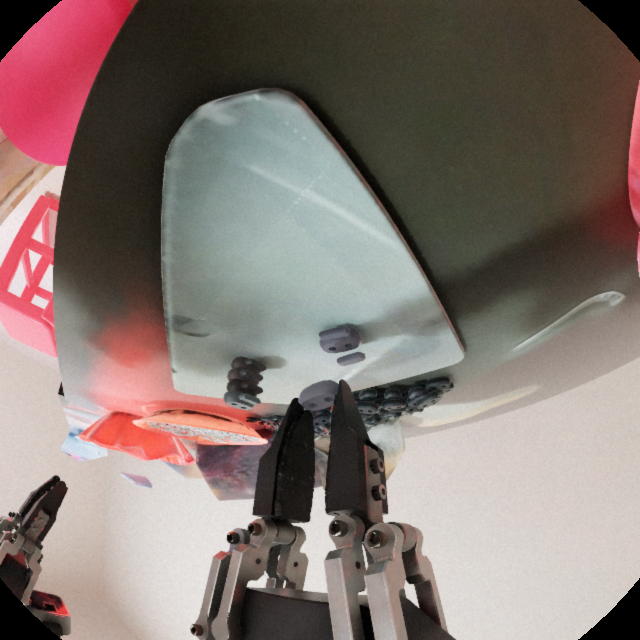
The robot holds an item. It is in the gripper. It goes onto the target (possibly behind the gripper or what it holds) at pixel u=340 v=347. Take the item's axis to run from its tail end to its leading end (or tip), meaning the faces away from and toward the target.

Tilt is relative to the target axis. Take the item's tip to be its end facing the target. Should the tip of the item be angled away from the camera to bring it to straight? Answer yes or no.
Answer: no
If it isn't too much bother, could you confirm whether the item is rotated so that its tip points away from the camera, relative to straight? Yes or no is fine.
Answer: Yes
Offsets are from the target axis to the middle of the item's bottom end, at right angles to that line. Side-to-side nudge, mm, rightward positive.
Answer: 10.6 mm
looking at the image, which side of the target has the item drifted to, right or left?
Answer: left
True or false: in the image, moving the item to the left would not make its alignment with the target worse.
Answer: False
